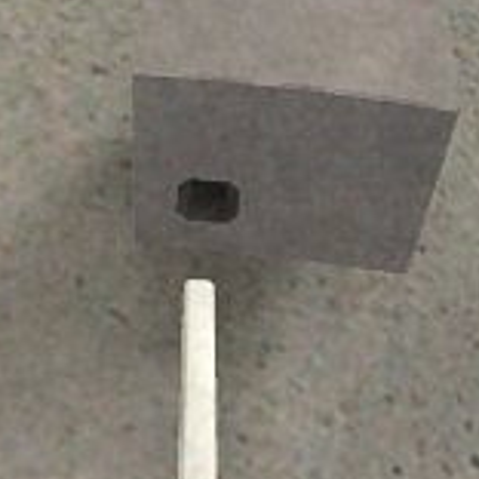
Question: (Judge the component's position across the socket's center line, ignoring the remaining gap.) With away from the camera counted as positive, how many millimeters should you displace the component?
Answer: 5.6 mm
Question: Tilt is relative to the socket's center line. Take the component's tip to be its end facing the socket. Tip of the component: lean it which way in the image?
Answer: Right
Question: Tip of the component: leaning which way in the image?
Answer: Left
